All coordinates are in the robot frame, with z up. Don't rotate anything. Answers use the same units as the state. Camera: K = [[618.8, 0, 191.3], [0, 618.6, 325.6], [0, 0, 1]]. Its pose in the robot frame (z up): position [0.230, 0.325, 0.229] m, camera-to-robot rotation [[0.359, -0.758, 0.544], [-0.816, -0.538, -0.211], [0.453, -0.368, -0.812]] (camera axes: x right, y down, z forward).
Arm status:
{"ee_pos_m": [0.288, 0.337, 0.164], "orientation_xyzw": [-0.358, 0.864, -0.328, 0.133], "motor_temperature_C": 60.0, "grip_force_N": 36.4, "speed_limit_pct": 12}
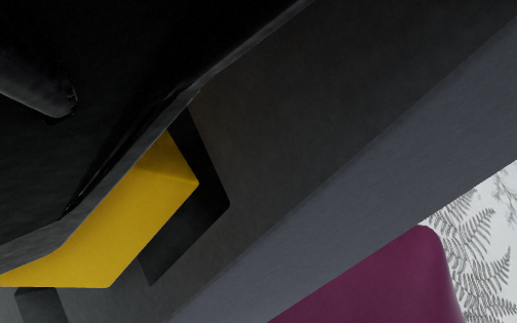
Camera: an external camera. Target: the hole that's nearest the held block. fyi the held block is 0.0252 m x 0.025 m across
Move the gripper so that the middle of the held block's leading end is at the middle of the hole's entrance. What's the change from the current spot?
[0.005, -0.004, 0.000]
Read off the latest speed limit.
12%
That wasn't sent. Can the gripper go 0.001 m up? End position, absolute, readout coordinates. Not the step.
[0.288, 0.337, 0.165]
